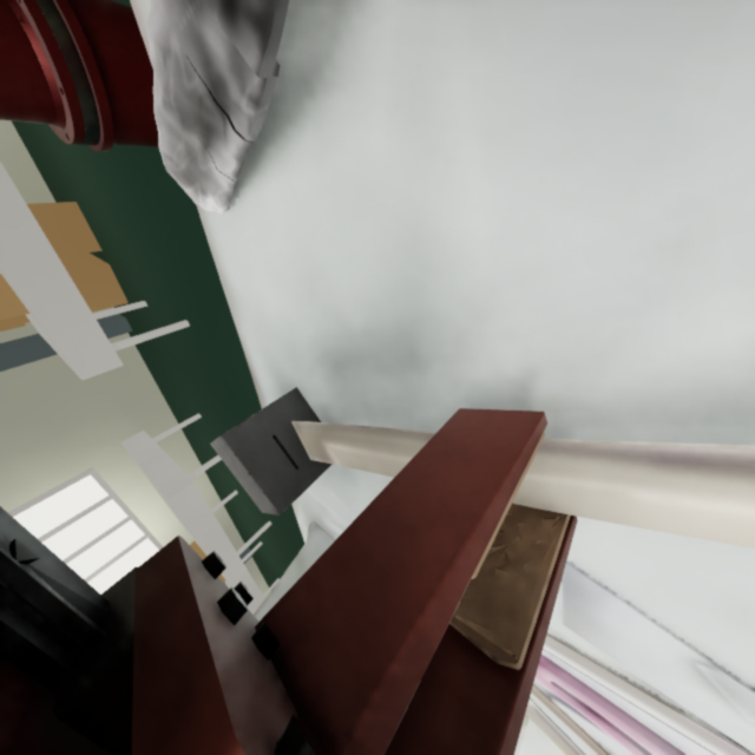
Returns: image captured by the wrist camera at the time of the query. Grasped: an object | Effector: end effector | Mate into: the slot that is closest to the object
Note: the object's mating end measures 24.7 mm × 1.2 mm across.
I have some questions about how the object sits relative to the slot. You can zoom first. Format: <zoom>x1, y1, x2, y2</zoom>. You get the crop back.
<zoom>240, 360, 420, 540</zoom>
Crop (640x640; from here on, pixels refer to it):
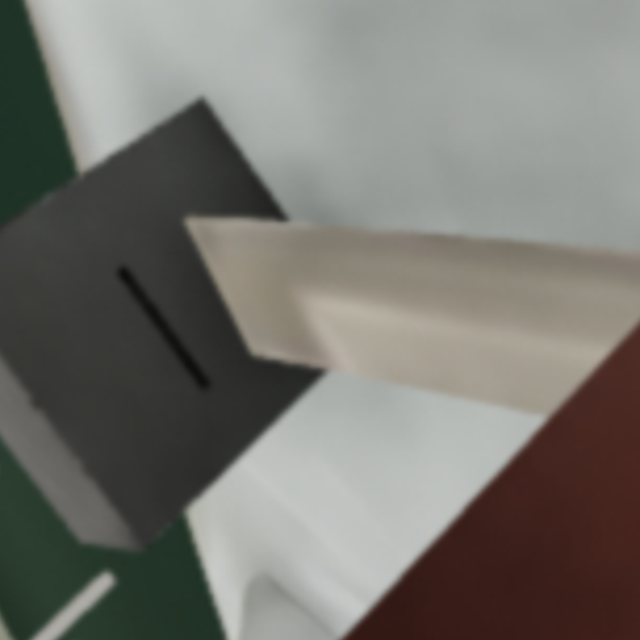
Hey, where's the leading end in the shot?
[219, 286]
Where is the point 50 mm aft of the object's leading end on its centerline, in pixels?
[425, 311]
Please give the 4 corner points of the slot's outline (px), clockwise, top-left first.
[116, 271], [125, 265], [211, 385], [203, 392]
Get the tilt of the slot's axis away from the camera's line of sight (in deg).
21°
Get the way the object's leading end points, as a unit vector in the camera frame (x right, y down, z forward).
[-0.70, 0.10, 0.71]
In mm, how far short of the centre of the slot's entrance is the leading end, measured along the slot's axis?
18 mm
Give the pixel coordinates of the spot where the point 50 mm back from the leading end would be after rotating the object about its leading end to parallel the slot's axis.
[384, 230]
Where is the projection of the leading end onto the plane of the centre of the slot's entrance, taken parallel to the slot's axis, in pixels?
[177, 300]
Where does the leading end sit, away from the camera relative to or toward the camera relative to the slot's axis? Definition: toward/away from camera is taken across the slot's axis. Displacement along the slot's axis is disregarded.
Away
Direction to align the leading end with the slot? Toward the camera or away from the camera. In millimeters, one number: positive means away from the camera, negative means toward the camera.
-3
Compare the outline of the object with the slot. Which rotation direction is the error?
Clockwise
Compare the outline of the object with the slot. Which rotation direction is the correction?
Counterclockwise
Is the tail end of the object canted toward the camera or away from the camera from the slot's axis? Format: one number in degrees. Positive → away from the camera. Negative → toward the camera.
4
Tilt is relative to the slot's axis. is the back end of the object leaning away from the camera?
yes
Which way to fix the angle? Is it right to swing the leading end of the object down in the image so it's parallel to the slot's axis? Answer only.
Yes
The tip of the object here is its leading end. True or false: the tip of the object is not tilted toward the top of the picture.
False
